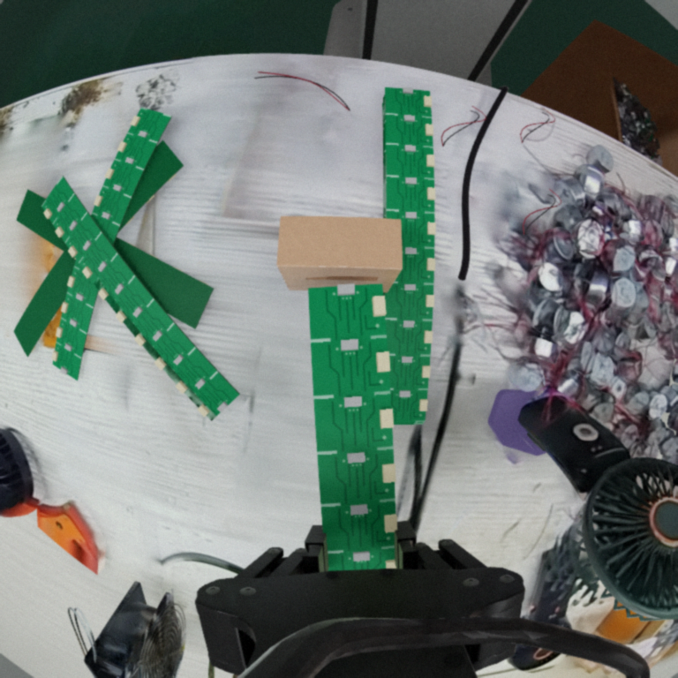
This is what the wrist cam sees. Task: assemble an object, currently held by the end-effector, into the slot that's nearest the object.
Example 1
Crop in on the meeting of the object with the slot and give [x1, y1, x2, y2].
[160, 210, 530, 580]
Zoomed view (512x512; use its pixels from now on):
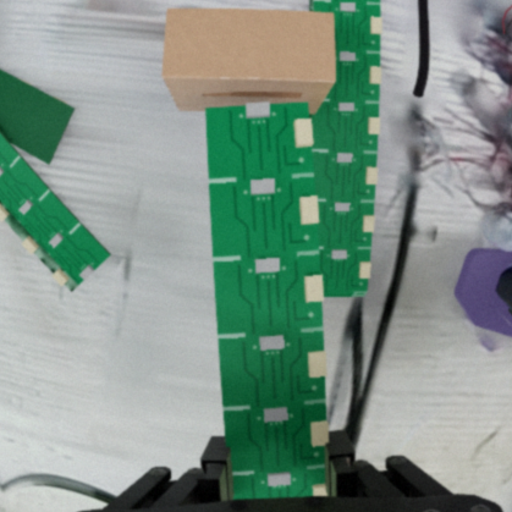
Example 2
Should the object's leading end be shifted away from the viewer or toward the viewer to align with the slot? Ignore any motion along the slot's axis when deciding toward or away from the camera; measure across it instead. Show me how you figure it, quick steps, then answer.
Leading end at [256, 103], slot at [251, 93]
Gap along the axis ≈ 8.6 mm
Pushed straight in, it lands at [257, 76]
Its miss has a component of 17.7 px toward the viewer
Scale that way ≈ 0.93 px/mm
Offset = 17.7 / 0.93 = 19.0 mm
=> away
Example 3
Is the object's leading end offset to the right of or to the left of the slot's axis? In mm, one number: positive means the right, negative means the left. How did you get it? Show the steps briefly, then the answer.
Leading end at [256, 103], slot at [251, 93]
Gap along the axis ≈ 8.6 mm
Pushed straight in, it lands at [257, 76]
Its miss has a component of 5.5 px to the right
Scale that way ≈ 3.14 px/mm
Offset = 5.5 / 3.14 = 1.8 mm
=> 1.8
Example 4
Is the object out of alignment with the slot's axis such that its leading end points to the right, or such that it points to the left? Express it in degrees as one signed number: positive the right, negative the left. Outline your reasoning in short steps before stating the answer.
Leading end at [256, 103]
50 mm back along its center line: [267, 275]
If it were straight, that would be at [253, 275]
The difference has a component of 14.5 px to the right
At about 3.51 px/mm, that's 14.5 / 3.51 = 4.1 mm
Its back end leans asin(4.1 / 50) = 5° that way, so its leading end points to the left
=> -5
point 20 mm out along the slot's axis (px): [250, 152]
